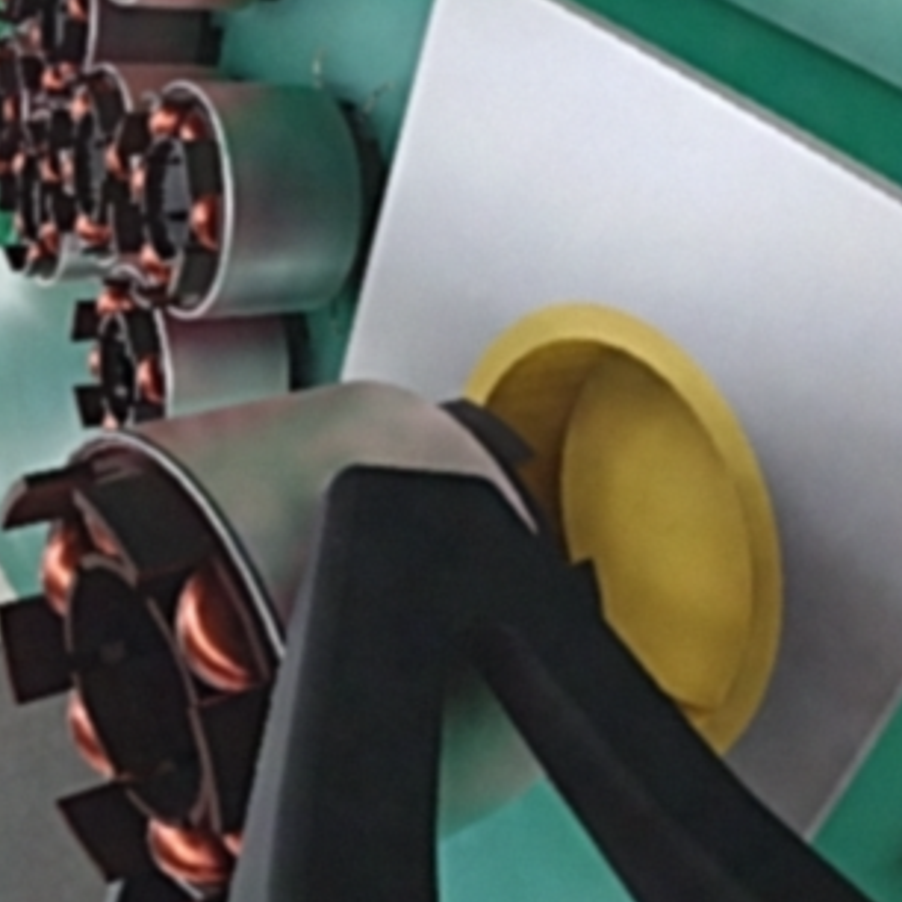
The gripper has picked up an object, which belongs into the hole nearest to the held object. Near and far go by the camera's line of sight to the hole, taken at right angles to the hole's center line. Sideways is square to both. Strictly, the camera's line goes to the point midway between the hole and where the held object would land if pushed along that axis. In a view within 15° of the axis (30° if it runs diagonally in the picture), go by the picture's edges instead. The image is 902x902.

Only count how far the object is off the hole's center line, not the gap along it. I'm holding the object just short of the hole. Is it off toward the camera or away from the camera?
It's off toward the camera.

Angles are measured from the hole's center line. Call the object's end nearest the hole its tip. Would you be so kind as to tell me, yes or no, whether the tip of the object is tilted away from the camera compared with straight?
Yes

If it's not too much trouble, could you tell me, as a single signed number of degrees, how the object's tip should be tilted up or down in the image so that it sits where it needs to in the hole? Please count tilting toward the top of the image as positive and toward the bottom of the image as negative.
-5.5°

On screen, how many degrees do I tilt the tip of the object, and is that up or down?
5.5°, down
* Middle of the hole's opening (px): (589, 549)
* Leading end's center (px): (453, 584)
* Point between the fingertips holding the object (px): (313, 590)
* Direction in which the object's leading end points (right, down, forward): [0.73, -0.07, 0.68]
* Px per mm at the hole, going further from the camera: 5.6
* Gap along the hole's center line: 2.11 cm
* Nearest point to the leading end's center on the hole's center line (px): (436, 587)
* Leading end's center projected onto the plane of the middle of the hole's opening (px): (607, 544)
